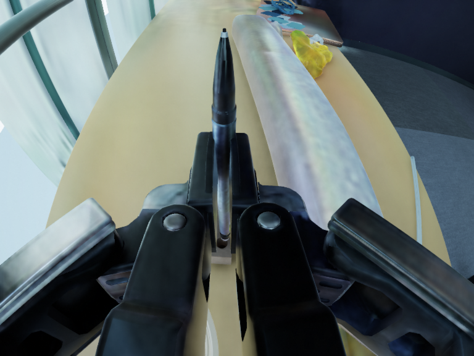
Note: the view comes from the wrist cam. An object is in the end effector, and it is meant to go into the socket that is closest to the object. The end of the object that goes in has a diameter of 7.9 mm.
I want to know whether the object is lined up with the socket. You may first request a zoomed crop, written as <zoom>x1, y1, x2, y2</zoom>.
<zoom>160, 180, 260, 280</zoom>
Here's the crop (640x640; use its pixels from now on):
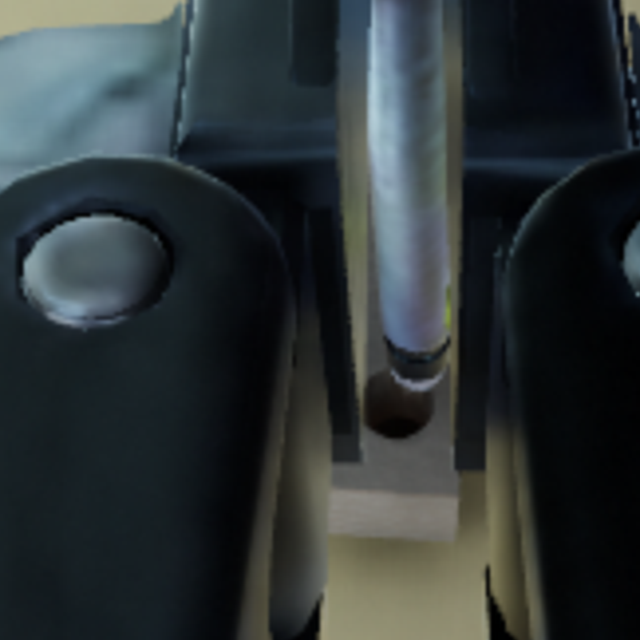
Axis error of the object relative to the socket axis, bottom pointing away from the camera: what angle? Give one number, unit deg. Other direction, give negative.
+0.9
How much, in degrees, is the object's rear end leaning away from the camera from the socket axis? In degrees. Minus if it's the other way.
-0.9
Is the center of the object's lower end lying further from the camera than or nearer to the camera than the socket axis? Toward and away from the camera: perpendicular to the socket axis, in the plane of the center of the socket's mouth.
further
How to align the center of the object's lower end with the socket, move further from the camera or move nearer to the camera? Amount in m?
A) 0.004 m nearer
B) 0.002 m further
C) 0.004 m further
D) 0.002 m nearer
A
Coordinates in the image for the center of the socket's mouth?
(395, 403)
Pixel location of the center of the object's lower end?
(418, 365)
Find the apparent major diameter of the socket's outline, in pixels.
76
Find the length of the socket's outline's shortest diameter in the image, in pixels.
71
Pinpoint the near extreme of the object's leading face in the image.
(419, 391)
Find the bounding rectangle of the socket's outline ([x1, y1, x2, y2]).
[358, 367, 433, 439]
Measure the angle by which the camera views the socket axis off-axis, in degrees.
17.5
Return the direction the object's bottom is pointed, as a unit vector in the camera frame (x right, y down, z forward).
[-0.04, 0.54, 0.84]
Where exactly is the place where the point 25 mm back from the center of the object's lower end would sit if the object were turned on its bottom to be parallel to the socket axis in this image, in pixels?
(417, 287)
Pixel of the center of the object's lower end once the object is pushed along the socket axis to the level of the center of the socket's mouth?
(418, 373)
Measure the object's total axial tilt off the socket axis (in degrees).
0.9
